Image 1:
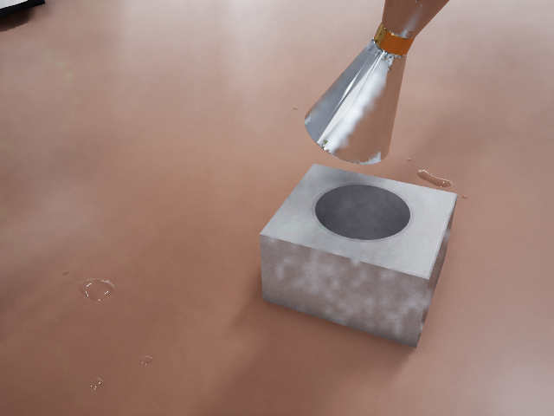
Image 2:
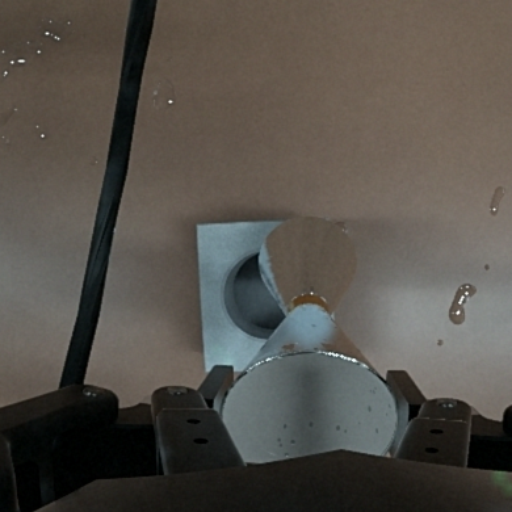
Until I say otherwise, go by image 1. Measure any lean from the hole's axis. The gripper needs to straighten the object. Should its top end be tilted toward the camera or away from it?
away
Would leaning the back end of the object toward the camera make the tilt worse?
Yes
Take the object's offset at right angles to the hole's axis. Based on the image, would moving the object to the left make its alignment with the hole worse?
Yes
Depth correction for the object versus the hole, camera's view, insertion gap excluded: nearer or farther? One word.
nearer
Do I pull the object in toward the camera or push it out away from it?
Pull it in toward the camera, 24.5 mm.
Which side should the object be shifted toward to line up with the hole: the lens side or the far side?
the lens side
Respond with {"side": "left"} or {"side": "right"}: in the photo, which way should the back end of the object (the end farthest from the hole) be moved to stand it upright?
{"side": "left"}
